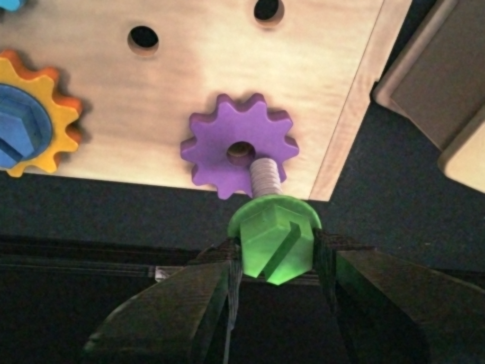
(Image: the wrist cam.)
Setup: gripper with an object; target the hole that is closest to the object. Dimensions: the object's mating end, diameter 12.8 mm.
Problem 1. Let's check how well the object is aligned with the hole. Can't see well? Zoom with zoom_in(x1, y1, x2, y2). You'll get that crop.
zoom_in(190, 100, 330, 240)
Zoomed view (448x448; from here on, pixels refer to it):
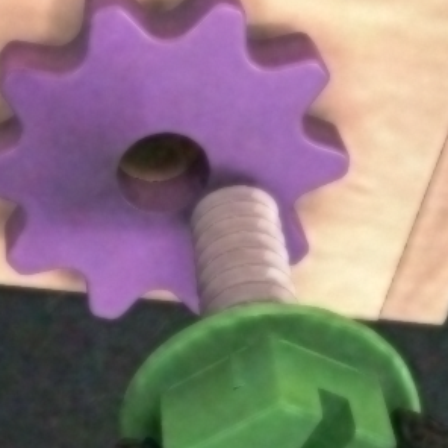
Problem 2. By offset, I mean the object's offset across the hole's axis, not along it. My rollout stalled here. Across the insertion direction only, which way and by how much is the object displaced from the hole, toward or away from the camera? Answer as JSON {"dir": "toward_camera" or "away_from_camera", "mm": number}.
{"dir": "away_from_camera", "mm": 8.3}
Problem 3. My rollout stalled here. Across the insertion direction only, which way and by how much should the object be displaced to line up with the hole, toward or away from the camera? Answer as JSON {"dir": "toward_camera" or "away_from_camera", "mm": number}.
{"dir": "toward_camera", "mm": 8.3}
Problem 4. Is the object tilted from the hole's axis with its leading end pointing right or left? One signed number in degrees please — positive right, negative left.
4
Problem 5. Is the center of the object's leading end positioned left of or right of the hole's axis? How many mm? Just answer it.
Right, 8.9 mm
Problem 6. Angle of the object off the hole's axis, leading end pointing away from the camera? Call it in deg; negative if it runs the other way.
4
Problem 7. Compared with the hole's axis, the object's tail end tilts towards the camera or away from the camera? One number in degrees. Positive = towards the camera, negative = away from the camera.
4
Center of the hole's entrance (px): (163, 173)
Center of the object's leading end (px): (238, 213)
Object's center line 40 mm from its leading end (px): (268, 389)
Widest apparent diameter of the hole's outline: 93 px
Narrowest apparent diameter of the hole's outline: 79 px
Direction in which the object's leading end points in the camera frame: [-0.04, -0.55, 0.84]
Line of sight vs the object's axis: 31 degrees
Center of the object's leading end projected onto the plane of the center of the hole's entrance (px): (235, 204)
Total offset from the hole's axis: 12.1 mm
